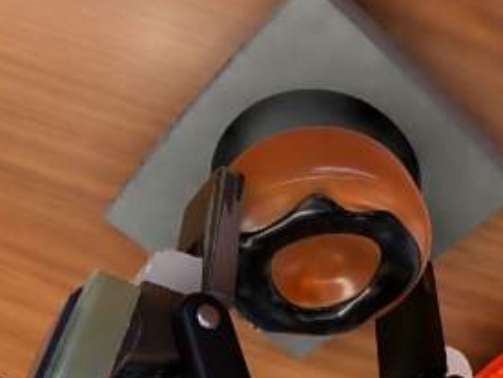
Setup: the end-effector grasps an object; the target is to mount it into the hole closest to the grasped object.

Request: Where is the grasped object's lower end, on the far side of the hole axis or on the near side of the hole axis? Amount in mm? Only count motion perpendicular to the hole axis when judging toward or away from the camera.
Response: Near side, 0.1 mm
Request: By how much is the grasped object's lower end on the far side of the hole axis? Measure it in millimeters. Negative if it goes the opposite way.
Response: -0.1
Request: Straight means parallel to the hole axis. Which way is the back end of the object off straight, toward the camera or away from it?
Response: Away from the camera, by 3.3°.
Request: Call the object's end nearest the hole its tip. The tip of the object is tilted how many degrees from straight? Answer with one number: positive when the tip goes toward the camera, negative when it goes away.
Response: +3.3°
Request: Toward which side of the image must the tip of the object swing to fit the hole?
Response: Right
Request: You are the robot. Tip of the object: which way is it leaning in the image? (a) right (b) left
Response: b
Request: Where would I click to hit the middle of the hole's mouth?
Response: (314, 189)
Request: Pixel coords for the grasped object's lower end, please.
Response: (310, 212)
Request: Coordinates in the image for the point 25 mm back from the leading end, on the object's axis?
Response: (325, 272)
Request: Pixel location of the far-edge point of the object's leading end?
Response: (297, 286)
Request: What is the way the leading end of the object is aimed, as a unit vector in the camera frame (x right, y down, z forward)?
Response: [-0.24, -0.62, 0.75]
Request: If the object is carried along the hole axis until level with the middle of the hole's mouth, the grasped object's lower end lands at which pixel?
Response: (314, 189)
